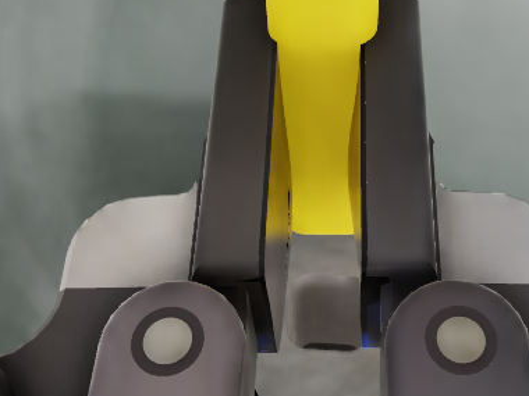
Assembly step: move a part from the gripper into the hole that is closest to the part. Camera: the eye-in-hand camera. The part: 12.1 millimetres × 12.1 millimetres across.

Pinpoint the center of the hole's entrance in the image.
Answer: (328, 311)
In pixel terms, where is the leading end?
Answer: (326, 208)
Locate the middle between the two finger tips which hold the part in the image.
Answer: (324, 45)
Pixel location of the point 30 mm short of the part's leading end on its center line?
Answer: (324, 56)
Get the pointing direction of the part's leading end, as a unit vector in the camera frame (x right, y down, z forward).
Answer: [0.00, 0.68, 0.73]
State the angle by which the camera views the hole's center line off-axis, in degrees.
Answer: 25°
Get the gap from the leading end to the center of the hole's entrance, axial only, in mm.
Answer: 30.0 mm
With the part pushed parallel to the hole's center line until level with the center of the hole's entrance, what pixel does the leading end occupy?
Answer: (327, 298)
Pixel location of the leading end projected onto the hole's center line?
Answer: (326, 223)
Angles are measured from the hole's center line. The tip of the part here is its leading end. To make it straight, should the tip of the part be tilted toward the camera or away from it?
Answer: The tip should be tilted 5° away from the camera.
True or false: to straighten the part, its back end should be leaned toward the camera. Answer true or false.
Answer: true
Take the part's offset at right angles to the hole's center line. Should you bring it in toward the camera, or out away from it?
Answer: In toward the camera
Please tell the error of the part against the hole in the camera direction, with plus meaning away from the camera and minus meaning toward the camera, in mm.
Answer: +2.5 mm
